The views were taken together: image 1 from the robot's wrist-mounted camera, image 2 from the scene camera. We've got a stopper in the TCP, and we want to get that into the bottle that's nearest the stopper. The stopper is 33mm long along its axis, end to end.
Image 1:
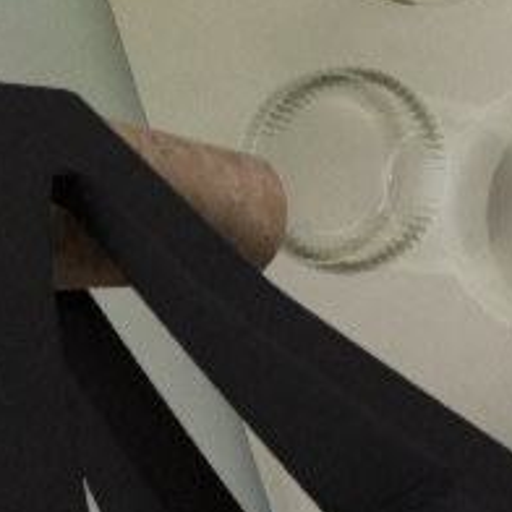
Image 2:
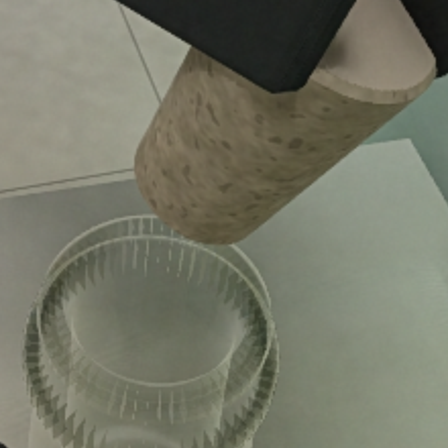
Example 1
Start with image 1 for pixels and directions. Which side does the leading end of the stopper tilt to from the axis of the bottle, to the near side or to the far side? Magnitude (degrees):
Near side, 21°
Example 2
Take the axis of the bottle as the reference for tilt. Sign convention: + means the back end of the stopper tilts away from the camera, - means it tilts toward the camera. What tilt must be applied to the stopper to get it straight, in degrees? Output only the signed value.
-21
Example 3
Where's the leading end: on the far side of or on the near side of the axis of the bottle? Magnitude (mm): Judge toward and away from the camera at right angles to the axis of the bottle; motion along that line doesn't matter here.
Far side, 1 mm
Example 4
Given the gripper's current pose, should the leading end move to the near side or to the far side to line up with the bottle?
Near side
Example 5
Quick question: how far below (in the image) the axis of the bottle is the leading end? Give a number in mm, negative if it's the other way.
8
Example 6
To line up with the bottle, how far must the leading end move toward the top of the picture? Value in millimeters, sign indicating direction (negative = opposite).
8
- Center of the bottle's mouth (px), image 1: (312, 164)
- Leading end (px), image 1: (251, 218)
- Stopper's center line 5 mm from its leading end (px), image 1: (220, 215)
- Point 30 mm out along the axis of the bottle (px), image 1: (188, 142)
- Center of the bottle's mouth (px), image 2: (156, 299)
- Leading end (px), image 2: (196, 186)
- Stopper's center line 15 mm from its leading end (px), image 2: (256, 112)
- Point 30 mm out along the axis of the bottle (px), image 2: (177, 121)
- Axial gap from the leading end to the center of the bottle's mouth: 12 mm
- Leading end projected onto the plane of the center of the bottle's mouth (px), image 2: (187, 250)
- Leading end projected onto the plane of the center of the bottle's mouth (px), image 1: (296, 221)
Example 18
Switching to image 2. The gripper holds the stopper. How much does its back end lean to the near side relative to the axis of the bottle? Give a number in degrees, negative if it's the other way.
3
